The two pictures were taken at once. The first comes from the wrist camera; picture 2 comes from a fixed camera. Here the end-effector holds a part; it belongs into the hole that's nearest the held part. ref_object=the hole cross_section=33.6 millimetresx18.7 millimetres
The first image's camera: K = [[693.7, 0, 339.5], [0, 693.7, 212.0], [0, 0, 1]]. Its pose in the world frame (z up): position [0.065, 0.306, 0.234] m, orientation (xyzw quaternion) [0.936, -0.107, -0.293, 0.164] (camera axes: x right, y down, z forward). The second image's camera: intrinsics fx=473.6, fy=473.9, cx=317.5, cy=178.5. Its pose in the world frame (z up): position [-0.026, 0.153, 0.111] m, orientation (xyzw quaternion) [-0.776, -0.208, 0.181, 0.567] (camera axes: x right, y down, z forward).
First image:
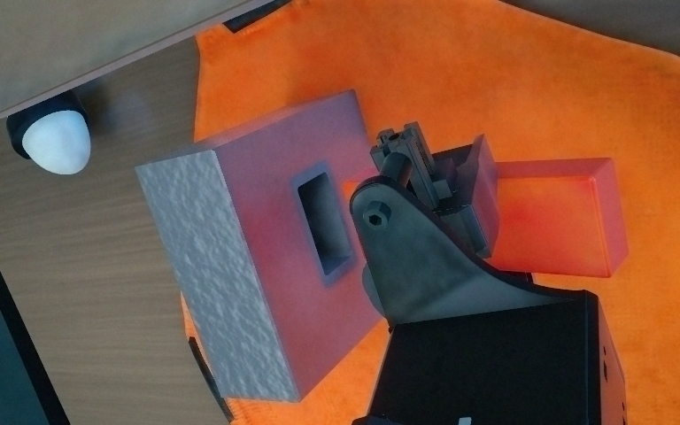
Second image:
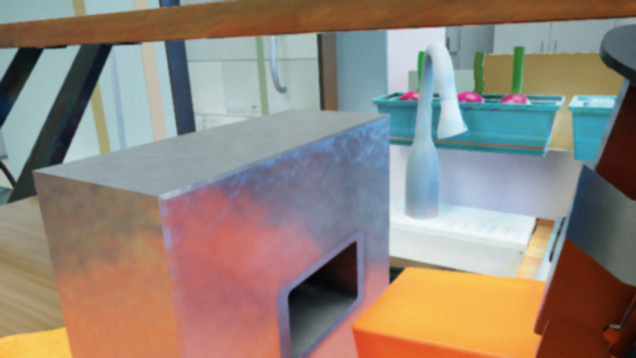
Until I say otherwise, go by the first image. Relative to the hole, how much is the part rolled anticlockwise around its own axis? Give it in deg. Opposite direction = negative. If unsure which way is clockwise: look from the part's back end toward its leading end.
3
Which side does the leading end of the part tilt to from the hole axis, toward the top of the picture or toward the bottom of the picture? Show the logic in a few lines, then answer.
Leading end at (364, 213)
50 mm back along its center line: (491, 215)
If it were straight, that would be at (500, 197)
The difference has a component of 17.6 px toward the bottom of the picture
At about 3.32 px/mm, that's 17.6 / 3.32 = 5.3 mm
Its back end leans asin(5.3 / 50) = 6° that way, so its leading end points toward the top of the picture
=> Up
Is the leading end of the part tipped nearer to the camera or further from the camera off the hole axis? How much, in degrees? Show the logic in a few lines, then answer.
If it were straight, the part would be seen about 56° from end-on
It's seen about 49° from end-on
Its back end leans 56 - 49 = 7° nearer to the camera, so its leading end points further from the camera
=> Further, 7°
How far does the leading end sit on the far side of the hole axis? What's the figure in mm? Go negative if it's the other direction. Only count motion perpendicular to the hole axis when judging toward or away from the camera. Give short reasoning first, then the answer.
The first image: leading end at (364, 213), hole at (325, 223)
The second image: leading end at (384, 318), hole at (327, 296)
Let g be the gap along the axis, d the offset away from the first image's camera, and s the offset downward in the first image
s ≈ -1.6 mm
In the first image it looks 13.7 mm out along the axis: 0.8 g + 0.6 d = 13.7
In the second image it looks 1.4 mm across the axis (down is positive): 0.96 d + 0.29 s = 1.4
Solving: g = 15.7 mm, d = 1.9 mm
=> 1.9
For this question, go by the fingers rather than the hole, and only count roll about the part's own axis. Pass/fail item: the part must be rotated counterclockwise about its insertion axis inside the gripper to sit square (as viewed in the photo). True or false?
True
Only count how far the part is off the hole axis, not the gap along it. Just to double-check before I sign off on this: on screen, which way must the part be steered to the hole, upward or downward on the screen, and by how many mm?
Downward, 1.6 mm
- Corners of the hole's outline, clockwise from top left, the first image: (296, 187), (325, 170), (352, 255), (325, 277)
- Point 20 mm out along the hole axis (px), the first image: (372, 217)
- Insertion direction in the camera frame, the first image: [-0.81, 0.10, 0.58]
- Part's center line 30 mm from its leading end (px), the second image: (513, 342)
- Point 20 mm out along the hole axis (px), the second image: (399, 316)
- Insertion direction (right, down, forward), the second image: [-0.85, -0.12, 0.52]
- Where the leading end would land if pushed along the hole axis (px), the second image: (329, 302)
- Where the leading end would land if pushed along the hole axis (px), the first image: (328, 218)
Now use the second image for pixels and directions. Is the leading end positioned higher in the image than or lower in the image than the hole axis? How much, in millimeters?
Lower, 1.4 mm
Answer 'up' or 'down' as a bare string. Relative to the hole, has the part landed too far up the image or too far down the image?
down
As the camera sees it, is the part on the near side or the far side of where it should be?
the far side
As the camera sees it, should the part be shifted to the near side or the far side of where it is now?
the near side
